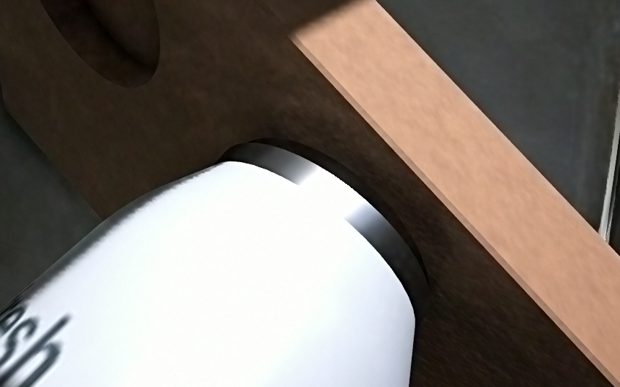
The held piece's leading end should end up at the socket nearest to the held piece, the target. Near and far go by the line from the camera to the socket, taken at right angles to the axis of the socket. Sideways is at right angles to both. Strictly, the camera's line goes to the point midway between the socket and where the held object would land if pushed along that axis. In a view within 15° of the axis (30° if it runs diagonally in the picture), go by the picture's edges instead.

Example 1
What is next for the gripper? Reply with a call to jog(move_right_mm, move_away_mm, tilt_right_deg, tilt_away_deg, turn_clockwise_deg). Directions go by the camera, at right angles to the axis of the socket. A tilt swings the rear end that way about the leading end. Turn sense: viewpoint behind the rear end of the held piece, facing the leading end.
jog(0.5, 11.1, -4, -7, 0)
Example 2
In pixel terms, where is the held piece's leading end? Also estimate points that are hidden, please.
(312, 239)
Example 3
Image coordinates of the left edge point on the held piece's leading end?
(220, 162)
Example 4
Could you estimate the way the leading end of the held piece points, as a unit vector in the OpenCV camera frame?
[0.58, -0.61, 0.54]
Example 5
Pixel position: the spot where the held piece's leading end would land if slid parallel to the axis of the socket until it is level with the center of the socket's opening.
(334, 215)
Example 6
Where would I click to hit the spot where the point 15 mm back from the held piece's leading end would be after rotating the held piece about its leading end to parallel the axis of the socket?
(254, 305)
